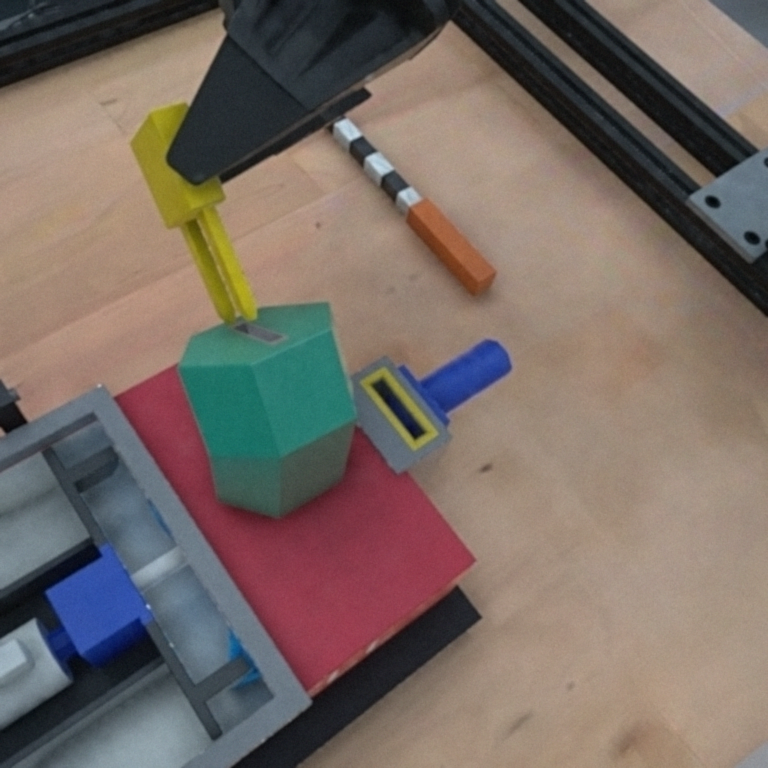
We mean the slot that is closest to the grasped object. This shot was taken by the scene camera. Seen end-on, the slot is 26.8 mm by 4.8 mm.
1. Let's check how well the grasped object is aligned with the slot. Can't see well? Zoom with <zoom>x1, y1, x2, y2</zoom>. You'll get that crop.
<zoom>40, 30, 380, 370</zoom>
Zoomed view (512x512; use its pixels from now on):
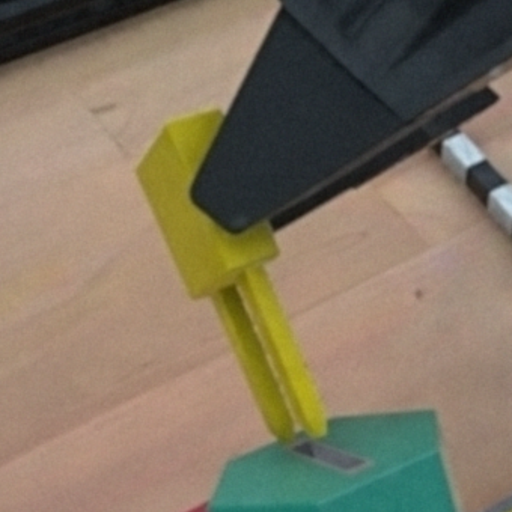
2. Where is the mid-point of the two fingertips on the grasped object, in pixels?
[211, 233]
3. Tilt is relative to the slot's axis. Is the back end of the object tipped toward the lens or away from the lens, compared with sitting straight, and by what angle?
Away from the lens, 13°
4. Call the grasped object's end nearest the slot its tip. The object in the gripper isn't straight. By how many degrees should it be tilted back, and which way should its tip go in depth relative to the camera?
13°, tip away from the camera
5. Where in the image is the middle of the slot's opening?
[326, 455]
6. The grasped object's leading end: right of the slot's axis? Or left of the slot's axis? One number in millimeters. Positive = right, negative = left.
-3.3
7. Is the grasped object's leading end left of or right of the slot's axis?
Left
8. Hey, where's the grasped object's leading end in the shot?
[303, 440]
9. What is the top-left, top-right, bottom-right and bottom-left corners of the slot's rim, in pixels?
[288, 449], [308, 440], [367, 461], [345, 471]
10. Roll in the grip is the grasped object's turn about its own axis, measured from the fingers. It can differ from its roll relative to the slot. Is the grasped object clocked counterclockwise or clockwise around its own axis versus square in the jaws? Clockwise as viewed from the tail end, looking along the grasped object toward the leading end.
Counterclockwise
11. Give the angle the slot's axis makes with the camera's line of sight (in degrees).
73 degrees
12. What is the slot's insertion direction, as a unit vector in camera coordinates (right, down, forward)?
[0.23, 0.89, 0.40]
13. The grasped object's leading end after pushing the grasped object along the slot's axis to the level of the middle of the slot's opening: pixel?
[310, 459]
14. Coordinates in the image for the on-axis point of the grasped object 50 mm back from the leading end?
[198, 194]
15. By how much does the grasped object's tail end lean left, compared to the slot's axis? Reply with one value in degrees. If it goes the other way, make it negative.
5
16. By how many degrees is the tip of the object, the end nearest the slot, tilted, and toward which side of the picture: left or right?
5° to the right
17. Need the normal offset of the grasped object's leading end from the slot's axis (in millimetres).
3.3 mm
